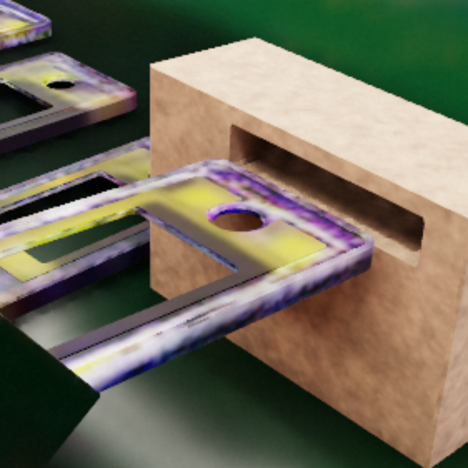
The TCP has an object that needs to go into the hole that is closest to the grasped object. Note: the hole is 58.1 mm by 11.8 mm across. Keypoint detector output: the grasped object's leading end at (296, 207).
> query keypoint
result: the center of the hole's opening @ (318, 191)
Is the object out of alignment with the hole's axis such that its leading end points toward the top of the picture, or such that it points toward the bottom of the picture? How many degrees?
down, 1°
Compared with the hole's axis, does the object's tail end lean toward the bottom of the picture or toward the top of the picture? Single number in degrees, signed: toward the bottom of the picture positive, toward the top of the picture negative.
-1
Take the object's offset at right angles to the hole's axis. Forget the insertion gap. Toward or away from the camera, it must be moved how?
Toward the camera
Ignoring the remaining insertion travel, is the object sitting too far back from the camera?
Yes.
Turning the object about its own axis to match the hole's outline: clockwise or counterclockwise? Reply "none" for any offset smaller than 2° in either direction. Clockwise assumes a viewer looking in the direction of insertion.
none
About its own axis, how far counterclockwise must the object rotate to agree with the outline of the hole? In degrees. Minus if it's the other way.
-1
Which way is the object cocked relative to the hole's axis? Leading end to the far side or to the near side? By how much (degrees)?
near side, 1°
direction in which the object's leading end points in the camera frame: [0.72, -0.33, 0.61]
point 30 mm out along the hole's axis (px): (216, 232)
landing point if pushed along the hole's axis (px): (301, 205)
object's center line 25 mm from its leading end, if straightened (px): (212, 241)
